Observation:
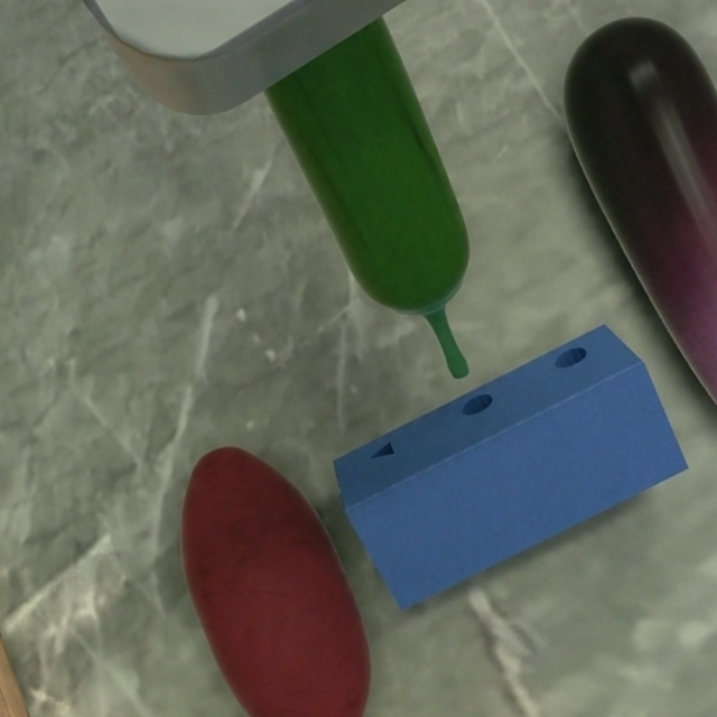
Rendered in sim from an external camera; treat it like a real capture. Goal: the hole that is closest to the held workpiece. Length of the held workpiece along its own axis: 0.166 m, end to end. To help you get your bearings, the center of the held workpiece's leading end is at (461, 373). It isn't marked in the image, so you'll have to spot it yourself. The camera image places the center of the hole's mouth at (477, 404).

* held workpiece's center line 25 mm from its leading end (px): (426, 296)
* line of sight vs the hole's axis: 64°
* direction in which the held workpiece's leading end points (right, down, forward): [0.37, 0.71, 0.60]
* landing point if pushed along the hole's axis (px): (480, 412)
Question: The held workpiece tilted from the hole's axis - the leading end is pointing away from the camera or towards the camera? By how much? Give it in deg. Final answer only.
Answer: 15° away
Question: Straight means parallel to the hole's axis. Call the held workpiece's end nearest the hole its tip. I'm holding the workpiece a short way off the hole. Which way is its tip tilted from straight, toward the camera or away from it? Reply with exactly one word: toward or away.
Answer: away
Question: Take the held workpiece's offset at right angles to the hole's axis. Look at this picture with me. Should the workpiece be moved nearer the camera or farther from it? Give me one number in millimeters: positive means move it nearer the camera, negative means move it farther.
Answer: -4.9 mm
